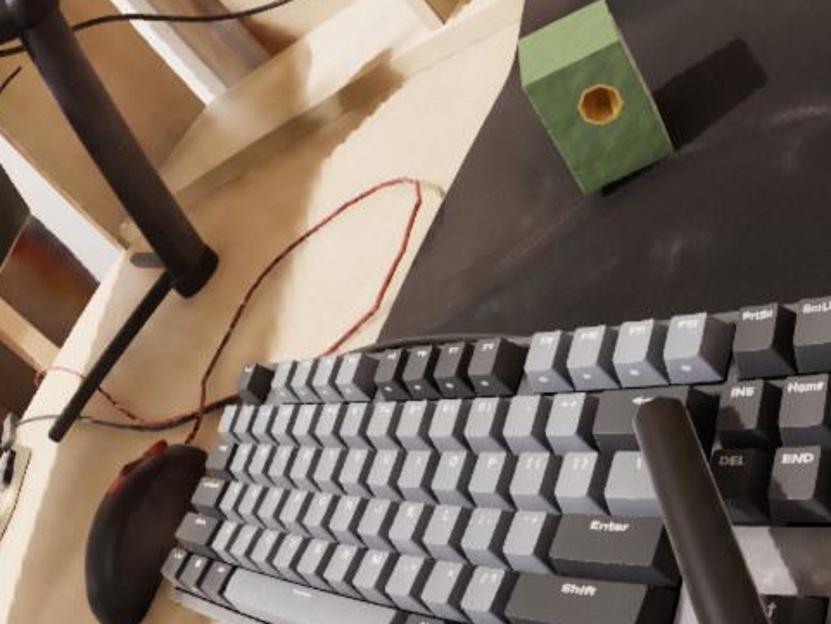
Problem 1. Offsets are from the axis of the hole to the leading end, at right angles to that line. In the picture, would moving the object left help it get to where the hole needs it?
No
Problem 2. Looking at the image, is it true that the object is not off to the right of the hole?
Yes
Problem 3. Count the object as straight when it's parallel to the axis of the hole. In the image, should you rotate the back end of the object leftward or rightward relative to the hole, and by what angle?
Leftward, 3°
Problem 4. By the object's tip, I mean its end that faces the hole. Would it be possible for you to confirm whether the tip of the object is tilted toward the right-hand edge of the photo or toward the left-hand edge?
It is tilted toward the left-hand edge.
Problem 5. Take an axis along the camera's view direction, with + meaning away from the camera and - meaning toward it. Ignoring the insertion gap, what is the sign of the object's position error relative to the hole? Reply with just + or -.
-
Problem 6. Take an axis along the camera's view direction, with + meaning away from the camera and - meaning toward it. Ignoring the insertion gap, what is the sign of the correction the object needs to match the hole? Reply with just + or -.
+
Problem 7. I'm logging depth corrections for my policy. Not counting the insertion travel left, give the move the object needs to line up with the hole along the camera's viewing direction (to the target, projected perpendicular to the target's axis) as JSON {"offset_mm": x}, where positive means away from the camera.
{"offset_mm": 3.9}
